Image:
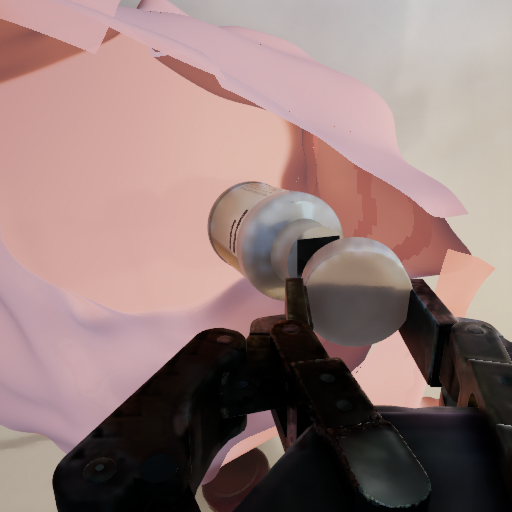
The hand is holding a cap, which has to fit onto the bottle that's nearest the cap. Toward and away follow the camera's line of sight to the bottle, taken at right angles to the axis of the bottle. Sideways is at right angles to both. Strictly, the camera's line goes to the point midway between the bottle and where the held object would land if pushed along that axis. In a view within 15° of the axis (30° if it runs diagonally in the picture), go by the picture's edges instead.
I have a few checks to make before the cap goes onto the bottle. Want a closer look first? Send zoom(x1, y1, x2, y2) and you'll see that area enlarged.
zoom(220, 200, 420, 400)
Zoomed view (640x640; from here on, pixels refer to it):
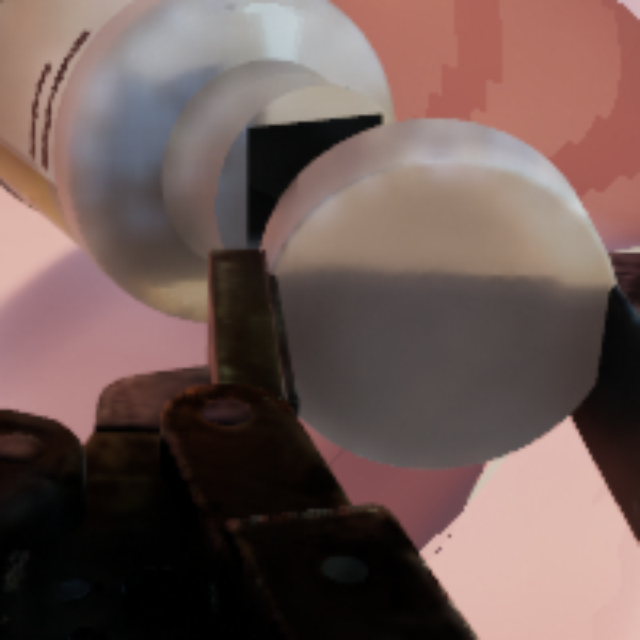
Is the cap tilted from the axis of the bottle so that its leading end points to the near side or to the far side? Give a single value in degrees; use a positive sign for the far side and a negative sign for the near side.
19
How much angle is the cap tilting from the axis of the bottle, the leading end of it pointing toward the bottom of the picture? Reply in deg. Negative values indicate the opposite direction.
-20
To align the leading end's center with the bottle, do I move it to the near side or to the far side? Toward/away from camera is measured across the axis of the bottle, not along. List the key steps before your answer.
Leading end at (423, 272), bottle at (316, 193)
Gap along the axis ≈ 32.6 mm
Pushed straight on, it lands at (292, 203)
Its miss has a component of 16.4 px to the near side
Scale that way ≈ 6.11 px/mm
Offset = 16.4 / 6.11 = 2.7 mm
=> far side
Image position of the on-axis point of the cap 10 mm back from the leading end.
(434, 313)
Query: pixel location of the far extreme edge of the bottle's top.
(396, 235)
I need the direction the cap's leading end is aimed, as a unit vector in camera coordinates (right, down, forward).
[0.08, -0.39, 0.92]
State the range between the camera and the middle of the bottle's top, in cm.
20.1 cm
